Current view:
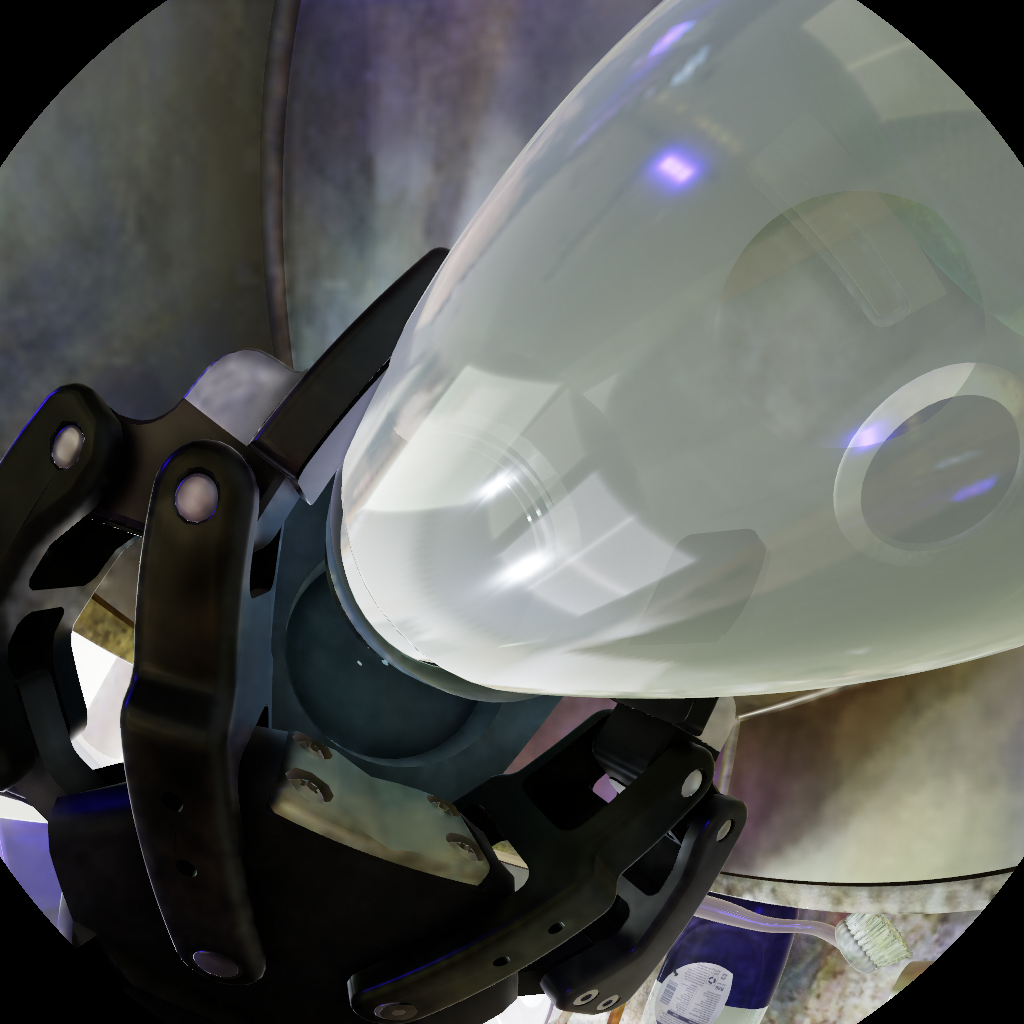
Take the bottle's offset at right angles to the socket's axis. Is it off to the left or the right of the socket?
right
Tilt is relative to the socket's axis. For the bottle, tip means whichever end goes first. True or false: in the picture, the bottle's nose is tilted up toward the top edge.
True
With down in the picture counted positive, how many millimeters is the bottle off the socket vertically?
-22.6 mm
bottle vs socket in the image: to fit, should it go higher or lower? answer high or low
low
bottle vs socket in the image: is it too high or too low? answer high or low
high
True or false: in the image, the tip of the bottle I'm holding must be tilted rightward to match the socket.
True
